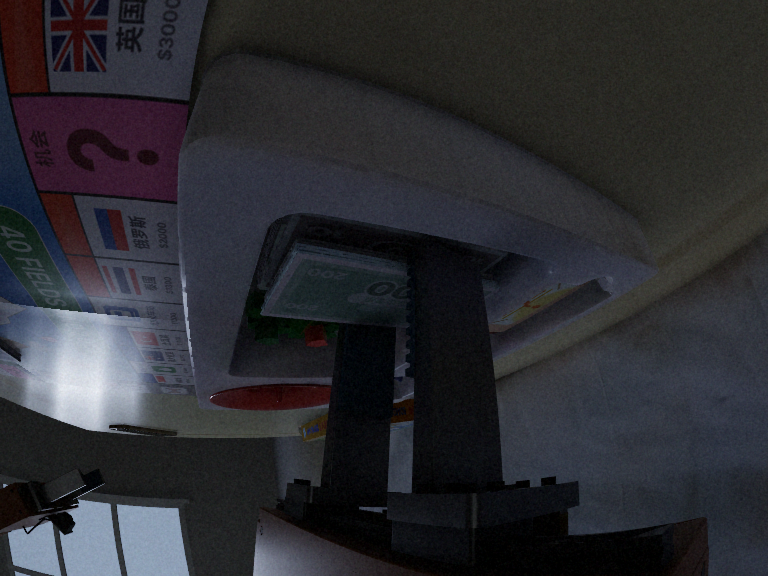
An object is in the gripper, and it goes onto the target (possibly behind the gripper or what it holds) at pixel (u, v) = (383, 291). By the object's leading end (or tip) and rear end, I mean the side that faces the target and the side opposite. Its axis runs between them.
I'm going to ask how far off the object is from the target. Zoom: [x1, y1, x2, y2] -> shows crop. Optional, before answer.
[200, 30, 600, 430]
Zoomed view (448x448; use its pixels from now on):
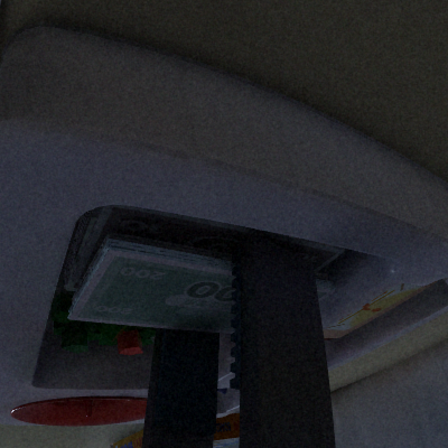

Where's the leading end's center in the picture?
(207, 295)

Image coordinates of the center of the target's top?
(206, 292)

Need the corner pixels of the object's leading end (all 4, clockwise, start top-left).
(109, 236), (334, 282), (263, 328), (67, 310)

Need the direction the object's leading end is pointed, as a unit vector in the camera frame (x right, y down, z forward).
[-0.16, -0.88, 0.46]

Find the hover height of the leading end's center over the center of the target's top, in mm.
3

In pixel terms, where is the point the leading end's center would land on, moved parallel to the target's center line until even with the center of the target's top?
(206, 287)

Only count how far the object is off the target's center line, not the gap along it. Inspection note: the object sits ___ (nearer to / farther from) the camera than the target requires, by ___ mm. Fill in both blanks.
Nearer to, 3 mm

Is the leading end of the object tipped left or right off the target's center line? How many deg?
0°

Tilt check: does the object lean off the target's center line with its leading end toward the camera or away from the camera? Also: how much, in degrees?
1° away

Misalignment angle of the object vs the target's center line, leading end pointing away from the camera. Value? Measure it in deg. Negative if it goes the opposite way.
1
